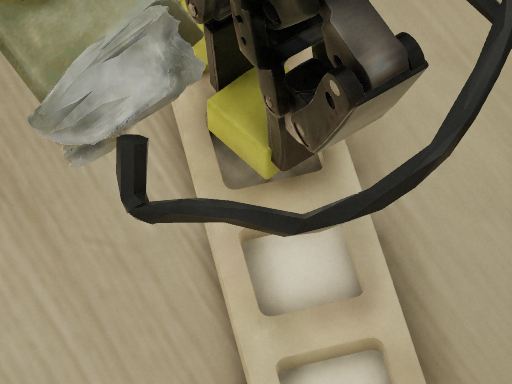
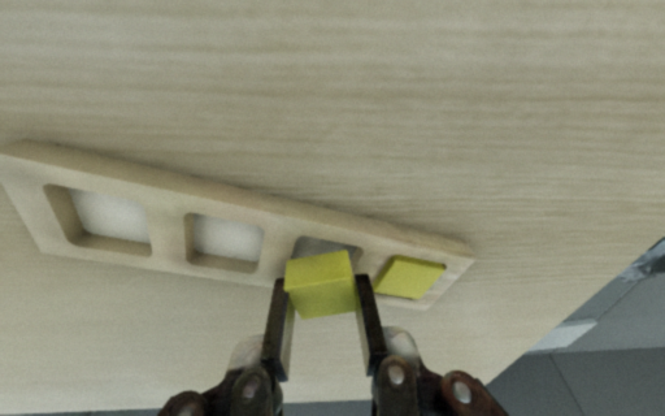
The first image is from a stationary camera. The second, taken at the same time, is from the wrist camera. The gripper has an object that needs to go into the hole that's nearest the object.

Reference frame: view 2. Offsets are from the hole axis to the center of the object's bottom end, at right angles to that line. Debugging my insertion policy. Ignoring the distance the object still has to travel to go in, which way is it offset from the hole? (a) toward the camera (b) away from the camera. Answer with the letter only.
b
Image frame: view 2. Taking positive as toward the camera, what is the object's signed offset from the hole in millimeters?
-1.9 mm
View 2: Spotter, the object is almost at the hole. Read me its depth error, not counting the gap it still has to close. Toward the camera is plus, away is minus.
-1.9 mm
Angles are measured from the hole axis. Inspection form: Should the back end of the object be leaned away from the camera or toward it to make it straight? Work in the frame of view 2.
The back end should be leaned 3.1° toward the camera.
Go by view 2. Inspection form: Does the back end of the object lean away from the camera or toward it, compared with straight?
The back end leans 3.1° away from the camera.
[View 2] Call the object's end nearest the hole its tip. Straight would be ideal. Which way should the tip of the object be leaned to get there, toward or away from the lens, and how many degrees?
Away from the lens, 3.1°
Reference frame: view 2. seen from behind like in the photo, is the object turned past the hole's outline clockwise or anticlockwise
anticlockwise
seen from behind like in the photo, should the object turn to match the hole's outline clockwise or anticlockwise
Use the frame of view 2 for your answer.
clockwise
